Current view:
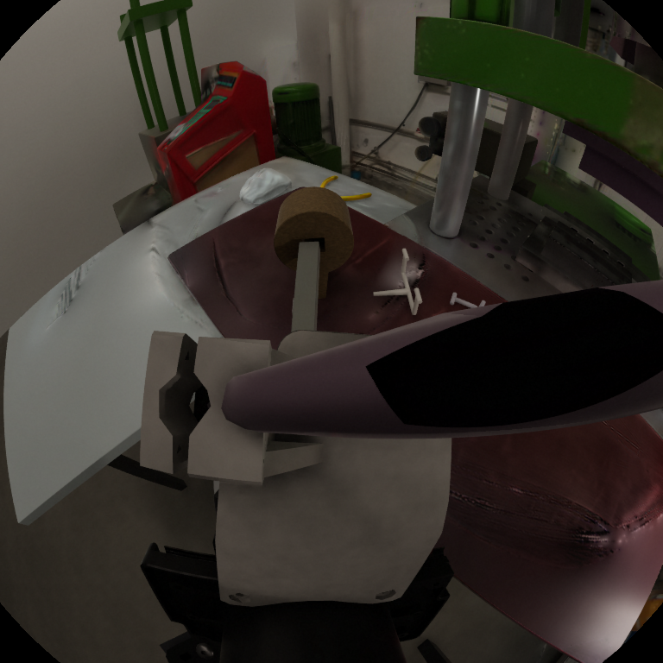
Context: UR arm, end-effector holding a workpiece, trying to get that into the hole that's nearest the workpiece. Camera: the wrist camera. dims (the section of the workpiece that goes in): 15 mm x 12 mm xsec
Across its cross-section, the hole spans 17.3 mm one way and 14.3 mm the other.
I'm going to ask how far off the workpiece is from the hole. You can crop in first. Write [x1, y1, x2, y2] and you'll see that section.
[250, 210, 360, 320]
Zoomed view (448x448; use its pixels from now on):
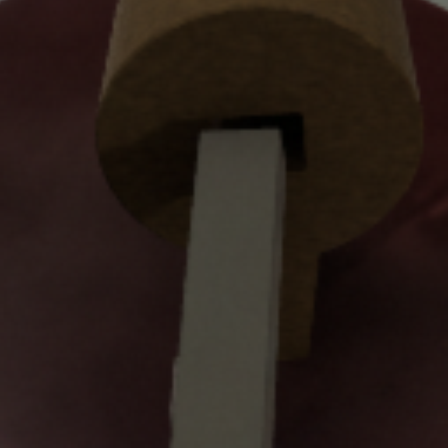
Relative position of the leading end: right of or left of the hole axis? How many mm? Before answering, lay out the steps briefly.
Leading end at [243, 148], hole at [259, 145]
Gap along the axis ≈ 5.3 mm
Pushed straight in, it lands at [244, 132]
Its miss has a component of 15.7 px left
Scale that way ≈ 5.22 px/mm
Offset = 15.7 / 5.22 = 3.0 mm
So: left, 3.0 mm
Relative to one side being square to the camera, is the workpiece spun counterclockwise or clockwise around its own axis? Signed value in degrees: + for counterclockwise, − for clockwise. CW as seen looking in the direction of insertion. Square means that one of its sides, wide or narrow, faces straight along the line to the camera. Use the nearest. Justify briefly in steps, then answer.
Across its leading end, its midline runs from [204, 150] to [283, 146]
Square to the camera, that would run from [203, 145] to [283, 151]
So it's rolled about 10° counterclockwise
So: 10
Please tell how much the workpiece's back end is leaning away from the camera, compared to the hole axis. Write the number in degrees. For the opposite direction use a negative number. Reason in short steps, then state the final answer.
If it were straight, the workpiece would be seen about 37° from end-on
It's seen about 51° from end-on
Its back end leans 51 - 37 = 14° away from the camera, so its leading end points toward the camera
So: 14
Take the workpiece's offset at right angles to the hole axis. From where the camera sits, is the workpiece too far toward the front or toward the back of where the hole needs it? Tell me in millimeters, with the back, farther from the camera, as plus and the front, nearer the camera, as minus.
-3.1 mm
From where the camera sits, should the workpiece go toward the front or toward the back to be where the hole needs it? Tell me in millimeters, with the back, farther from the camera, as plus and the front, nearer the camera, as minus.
+3.1 mm
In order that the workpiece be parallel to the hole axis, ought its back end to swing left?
no
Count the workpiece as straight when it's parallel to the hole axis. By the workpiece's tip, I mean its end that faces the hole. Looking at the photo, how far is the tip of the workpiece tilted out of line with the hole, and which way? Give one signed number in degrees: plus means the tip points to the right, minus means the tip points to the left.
3°
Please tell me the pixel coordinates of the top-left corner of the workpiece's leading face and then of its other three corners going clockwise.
[199, 130], [280, 126], [286, 166], [209, 169]
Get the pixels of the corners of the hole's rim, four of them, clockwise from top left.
[211, 118], [302, 112], [306, 170], [218, 176]
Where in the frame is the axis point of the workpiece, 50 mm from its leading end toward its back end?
[226, 381]
